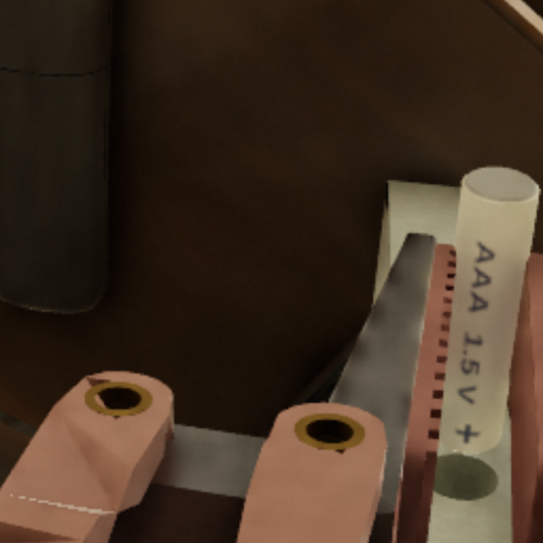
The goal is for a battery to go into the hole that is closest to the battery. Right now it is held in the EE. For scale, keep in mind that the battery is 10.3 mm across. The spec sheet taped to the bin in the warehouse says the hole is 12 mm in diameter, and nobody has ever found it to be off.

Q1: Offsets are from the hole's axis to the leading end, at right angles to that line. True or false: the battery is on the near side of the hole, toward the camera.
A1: True
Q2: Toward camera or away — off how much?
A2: 1.5 mm toward the camera.
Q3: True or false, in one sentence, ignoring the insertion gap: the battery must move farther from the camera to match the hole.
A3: True, it must move farther from the camera.
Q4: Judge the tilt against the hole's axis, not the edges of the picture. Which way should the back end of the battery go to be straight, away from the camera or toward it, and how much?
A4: Away from the camera, 4 degrees.
